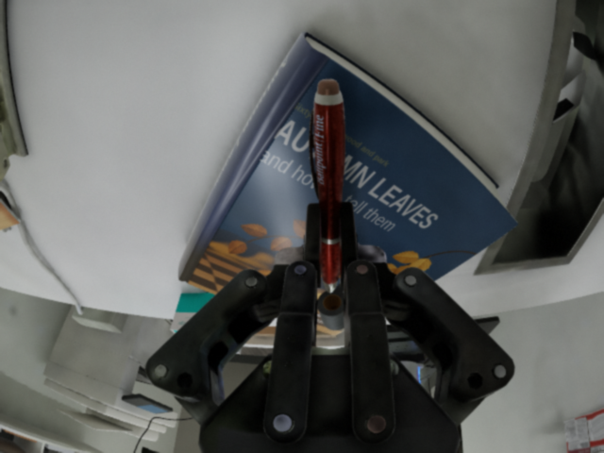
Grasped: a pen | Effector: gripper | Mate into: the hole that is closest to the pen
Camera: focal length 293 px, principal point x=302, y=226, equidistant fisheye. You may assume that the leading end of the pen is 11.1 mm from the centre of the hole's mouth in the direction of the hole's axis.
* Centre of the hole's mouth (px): x=332, y=302
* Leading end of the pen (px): x=330, y=290
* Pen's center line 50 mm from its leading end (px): x=330, y=240
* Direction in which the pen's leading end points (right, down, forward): [0.07, 0.71, 0.70]
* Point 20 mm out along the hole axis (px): x=328, y=287
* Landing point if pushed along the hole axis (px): x=332, y=299
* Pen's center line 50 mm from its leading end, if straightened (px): x=317, y=242
